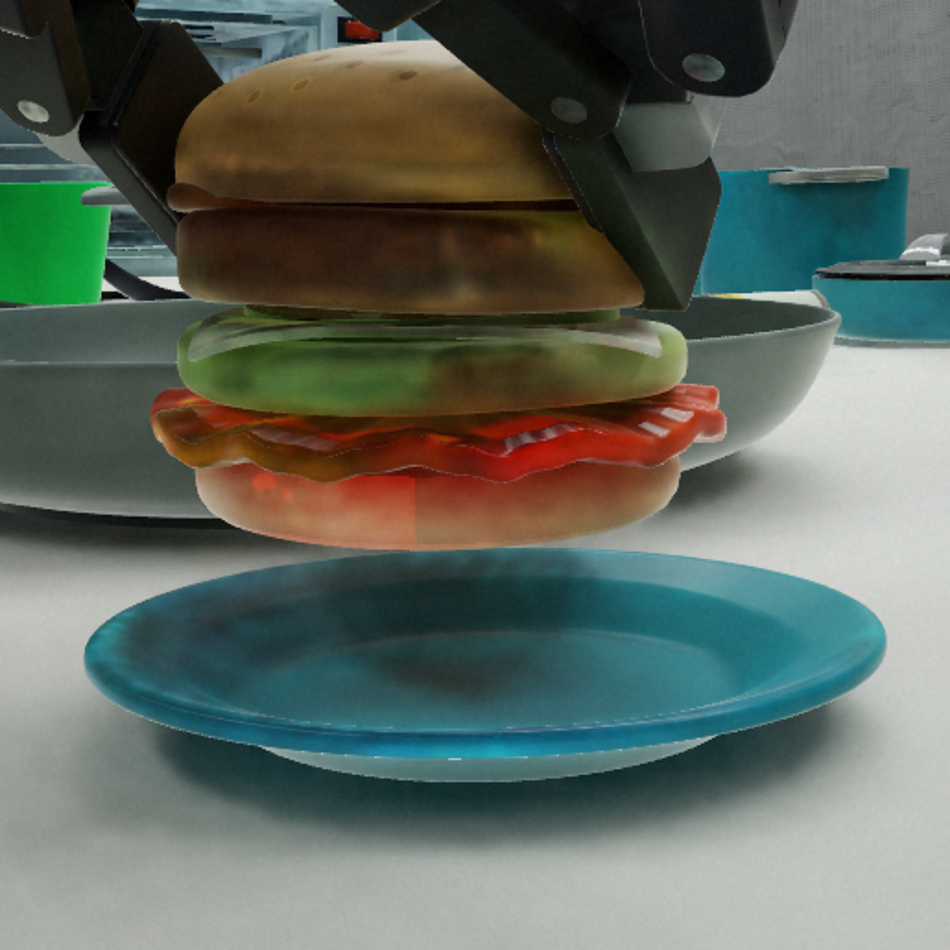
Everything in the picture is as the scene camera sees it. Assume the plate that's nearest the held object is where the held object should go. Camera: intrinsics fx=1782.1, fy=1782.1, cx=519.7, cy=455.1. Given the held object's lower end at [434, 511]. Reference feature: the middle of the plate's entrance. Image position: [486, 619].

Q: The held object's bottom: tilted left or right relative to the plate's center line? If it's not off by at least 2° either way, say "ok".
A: ok

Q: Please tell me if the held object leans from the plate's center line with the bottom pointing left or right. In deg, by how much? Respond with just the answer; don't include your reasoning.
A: left, 1°

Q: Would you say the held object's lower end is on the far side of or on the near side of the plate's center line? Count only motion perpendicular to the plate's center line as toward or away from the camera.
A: far side

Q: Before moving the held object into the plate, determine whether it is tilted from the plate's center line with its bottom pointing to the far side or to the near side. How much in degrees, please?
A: 0°

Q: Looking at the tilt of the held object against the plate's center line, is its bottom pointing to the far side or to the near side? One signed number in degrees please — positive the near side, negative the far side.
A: 0

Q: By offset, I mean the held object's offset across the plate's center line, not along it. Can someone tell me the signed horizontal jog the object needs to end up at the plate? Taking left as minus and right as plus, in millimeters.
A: +6.5 mm

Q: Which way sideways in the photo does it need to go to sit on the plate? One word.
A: right
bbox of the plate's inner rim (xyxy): [115, 550, 852, 723]
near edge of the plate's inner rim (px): [495, 723]
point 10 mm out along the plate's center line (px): [484, 542]
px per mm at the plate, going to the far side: 1.8
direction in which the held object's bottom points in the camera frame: [-0.01, 0.99, 0.15]
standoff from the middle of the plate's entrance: 10.1 mm
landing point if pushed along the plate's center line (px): [436, 581]
